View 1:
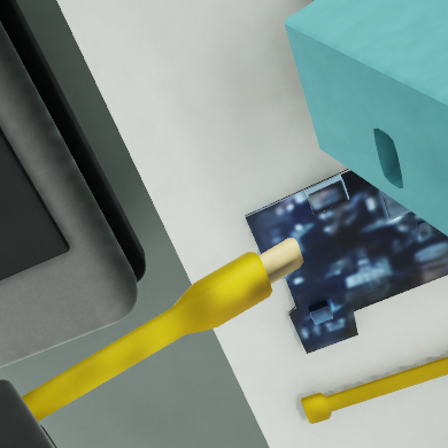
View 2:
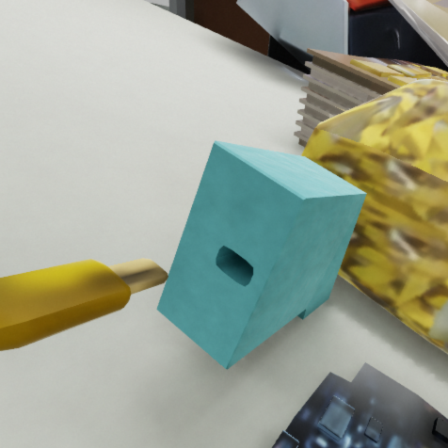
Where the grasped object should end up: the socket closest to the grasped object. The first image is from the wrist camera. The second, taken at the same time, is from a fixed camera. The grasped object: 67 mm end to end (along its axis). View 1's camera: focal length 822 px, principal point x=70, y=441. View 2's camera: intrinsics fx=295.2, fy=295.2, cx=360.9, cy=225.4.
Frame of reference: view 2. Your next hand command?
Shift the grasped object 4 mm toward the bottom of the picture and 6 mm to the far side. Then guide it straight in.

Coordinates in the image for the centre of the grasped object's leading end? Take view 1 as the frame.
x=298, y=250

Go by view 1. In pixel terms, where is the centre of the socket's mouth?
x=388, y=158

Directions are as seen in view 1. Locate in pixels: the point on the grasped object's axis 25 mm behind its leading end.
x=173, y=324

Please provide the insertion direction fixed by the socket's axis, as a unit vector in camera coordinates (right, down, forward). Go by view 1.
[0.85, -0.52, -0.10]

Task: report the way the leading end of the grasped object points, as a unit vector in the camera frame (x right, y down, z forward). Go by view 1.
[0.86, -0.50, -0.11]

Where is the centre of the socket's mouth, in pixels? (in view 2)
x=234, y=266

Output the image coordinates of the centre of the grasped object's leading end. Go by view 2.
x=157, y=269

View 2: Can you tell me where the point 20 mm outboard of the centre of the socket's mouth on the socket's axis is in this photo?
x=157, y=292

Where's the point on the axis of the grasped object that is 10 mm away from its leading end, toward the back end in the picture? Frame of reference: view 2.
x=89, y=289

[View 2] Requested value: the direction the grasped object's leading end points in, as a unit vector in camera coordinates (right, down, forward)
[0.35, -0.15, 0.93]

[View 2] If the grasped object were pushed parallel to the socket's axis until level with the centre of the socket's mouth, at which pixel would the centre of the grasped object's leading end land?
x=247, y=245

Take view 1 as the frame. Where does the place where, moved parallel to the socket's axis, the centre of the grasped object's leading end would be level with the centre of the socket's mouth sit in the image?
x=413, y=179

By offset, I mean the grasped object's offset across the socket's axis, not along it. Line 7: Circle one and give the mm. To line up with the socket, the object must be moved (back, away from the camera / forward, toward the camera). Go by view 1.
Back, away from the camera, 5 mm

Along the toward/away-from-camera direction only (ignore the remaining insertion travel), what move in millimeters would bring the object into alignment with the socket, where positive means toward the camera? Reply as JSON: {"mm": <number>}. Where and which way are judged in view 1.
{"mm": -5}

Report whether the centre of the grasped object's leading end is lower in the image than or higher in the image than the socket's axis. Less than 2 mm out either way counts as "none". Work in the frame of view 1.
Lower

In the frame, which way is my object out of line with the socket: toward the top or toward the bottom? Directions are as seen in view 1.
bottom
